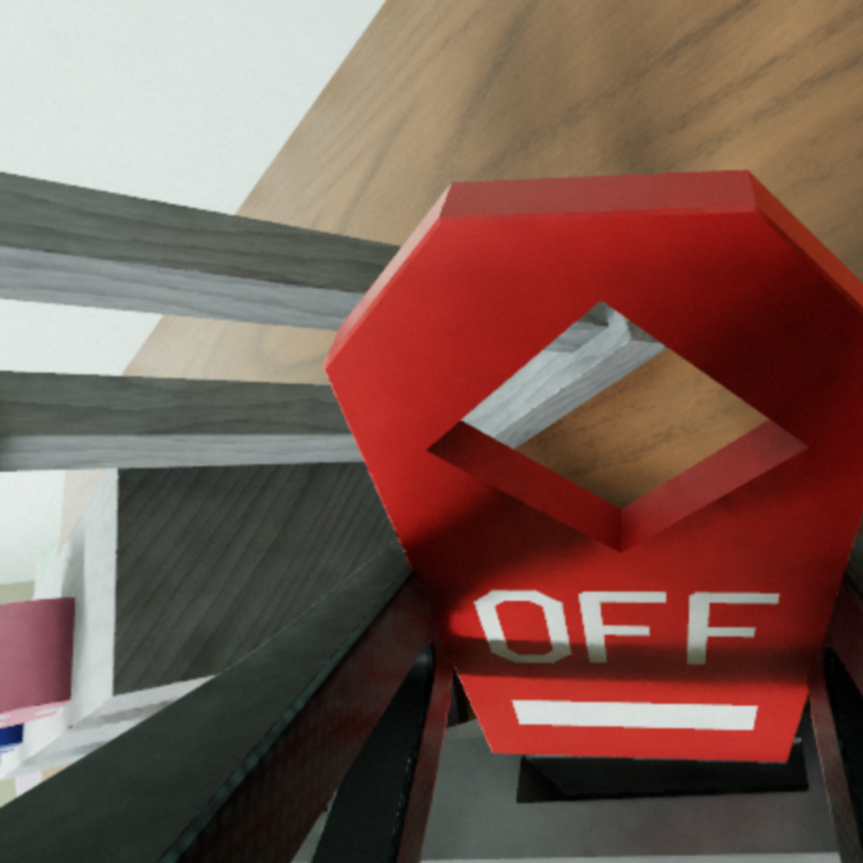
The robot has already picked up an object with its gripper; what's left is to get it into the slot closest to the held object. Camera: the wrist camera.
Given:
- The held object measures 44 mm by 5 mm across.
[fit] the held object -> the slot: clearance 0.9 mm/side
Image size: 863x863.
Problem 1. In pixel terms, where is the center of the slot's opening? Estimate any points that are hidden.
(653, 771)
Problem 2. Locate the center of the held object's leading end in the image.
(637, 739)
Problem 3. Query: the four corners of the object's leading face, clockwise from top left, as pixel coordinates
(496, 718), (782, 725), (788, 762), (491, 753)
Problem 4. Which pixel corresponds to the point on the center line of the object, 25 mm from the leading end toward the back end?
(631, 666)
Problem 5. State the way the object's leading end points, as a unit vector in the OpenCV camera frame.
[0.08, 0.76, 0.65]
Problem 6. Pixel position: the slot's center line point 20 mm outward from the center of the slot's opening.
(611, 721)
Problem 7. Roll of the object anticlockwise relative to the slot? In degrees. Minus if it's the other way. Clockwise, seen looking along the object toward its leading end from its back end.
+1
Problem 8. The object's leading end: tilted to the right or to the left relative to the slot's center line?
left
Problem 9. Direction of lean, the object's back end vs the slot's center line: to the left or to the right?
right
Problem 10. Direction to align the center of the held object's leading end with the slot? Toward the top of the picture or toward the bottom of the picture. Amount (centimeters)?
down, 0.2 cm
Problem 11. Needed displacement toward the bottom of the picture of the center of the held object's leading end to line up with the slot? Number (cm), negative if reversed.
+0.2
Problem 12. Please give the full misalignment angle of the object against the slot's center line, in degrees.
16°
